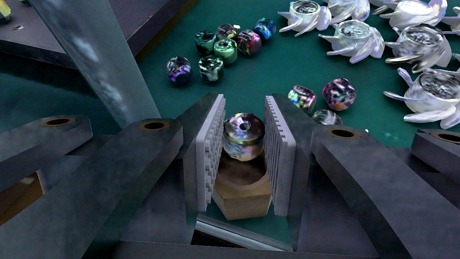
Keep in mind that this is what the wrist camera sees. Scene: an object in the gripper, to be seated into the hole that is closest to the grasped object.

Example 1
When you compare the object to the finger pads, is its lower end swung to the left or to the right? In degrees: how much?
left, 1°
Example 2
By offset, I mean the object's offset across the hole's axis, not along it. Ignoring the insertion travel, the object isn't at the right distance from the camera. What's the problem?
It's too far from the camera.
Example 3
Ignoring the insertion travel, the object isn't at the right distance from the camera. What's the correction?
Bring it closer to the camera.
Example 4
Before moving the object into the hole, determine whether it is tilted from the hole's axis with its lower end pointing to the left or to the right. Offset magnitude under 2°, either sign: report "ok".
left
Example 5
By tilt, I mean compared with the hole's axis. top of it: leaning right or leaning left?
right
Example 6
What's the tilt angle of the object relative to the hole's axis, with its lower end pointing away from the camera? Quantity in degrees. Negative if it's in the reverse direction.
-6
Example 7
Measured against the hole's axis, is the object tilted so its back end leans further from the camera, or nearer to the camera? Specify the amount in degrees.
further, 6°
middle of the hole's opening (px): (241, 160)
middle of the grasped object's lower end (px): (242, 150)
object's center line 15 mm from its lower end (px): (244, 129)
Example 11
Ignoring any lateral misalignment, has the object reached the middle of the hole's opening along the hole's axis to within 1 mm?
yes
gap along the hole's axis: 0.9 mm
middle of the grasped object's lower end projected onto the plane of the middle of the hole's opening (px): (242, 151)
